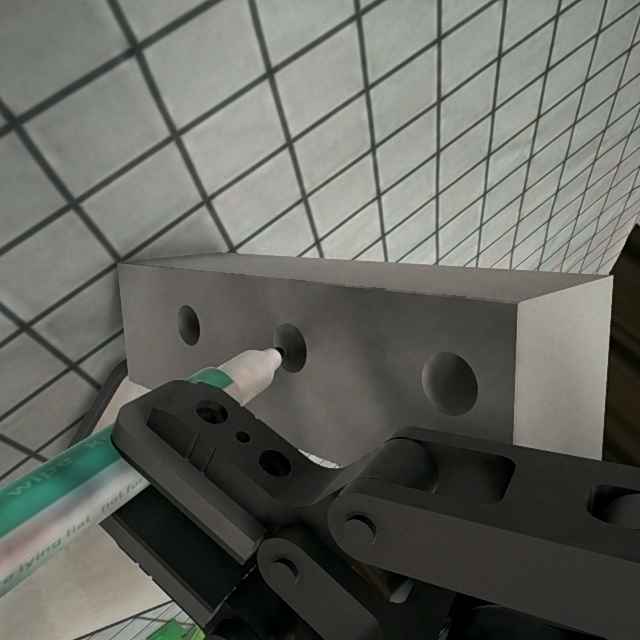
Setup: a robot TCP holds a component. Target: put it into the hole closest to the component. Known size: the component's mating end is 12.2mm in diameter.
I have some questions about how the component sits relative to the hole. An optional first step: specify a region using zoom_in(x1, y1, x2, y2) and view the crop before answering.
zoom_in(130, 230, 310, 410)
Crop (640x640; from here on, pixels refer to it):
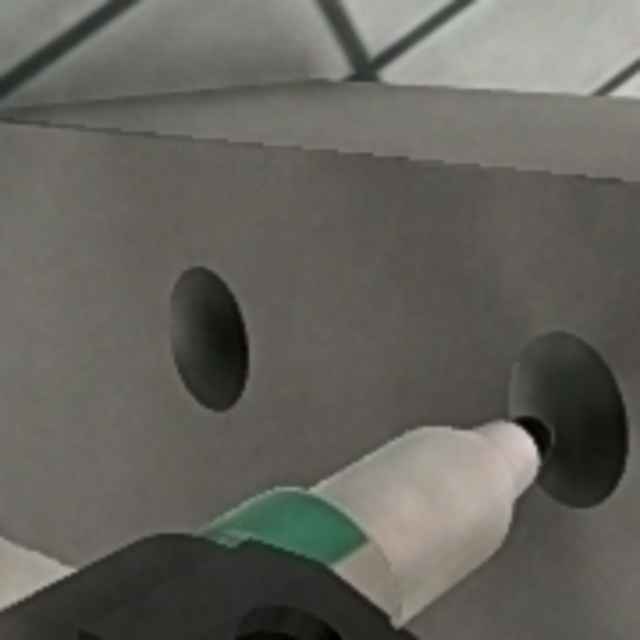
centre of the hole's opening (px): [566, 420]
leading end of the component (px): [547, 428]
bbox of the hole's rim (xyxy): [508, 331, 628, 508]
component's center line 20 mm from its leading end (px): [422, 512]
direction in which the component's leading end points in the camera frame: [0.44, -0.29, 0.85]
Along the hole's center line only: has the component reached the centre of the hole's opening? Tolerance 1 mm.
yes
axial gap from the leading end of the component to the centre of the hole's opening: 0 mm
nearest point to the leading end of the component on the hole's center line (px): [563, 421]
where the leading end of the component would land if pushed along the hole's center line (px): [551, 427]
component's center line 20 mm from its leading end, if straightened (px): [359, 476]
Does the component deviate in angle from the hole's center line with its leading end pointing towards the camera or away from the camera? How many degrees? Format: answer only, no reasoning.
17 degrees away
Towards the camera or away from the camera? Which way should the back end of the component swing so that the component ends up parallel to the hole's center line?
away
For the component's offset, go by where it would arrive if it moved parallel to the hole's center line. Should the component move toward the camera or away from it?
toward
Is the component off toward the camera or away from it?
away
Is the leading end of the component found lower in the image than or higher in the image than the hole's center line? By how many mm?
0 mm
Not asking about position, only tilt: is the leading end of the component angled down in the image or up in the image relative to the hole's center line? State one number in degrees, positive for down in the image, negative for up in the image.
-11
